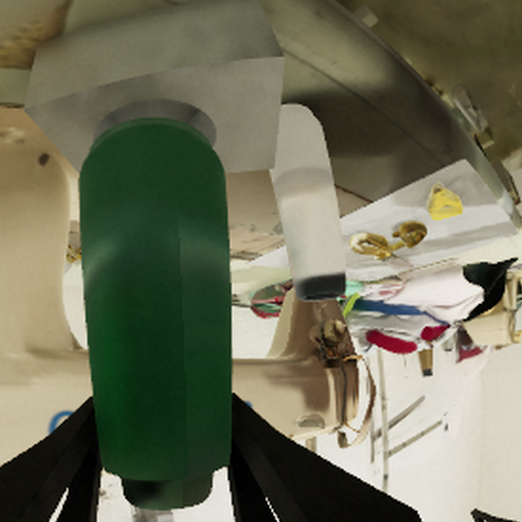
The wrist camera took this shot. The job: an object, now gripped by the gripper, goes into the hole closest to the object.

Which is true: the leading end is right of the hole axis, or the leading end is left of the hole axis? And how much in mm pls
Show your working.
Leading end at (150, 161), hole at (155, 140)
Gap along the axis ≈ 22.4 mm
Pushed straight in, it lands at (148, 119)
Its miss has a component of 5.3 px left
Scale that way ≈ 2.29 px/mm
Offset = 5.3 / 2.29 = 2.3 mm
=> Left, 2.3 mm
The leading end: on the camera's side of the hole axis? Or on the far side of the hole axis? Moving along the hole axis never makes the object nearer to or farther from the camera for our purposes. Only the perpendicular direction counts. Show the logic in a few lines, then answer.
Leading end at (150, 161), hole at (155, 140)
Gap along the axis ≈ 22.4 mm
Pushed straight in, it lands at (148, 119)
Its miss has a component of 22.1 px towards the camera
Scale that way ≈ 1.39 px/mm
Offset = 22.1 / 1.39 = 15.9 mm
=> Camera's side
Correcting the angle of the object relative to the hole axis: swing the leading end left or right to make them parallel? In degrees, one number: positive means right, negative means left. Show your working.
Leading end at (150, 161)
50 mm back along its center line: (156, 280)
If it were straight, that would be at (158, 284)
The difference has a component of 0.8 px left
At about 2.98 px/mm, that's 0.8 / 2.98 = 0.3 mm
Its rear end leans asin(0.3 / 50) = 0° that way
=> 0
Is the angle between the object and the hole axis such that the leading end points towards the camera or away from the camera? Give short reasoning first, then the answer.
If it were straight, the object would be seen about 56° from end-on
It's seen about 51° from end-on
Its rear end leans 56 - 51 = 5° towards the camera, so its leading end points away from the camera
=> Away
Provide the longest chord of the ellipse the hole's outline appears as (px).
124 px
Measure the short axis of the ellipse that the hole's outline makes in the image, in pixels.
73 px
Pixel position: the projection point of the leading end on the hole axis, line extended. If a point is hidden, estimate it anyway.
(157, 181)
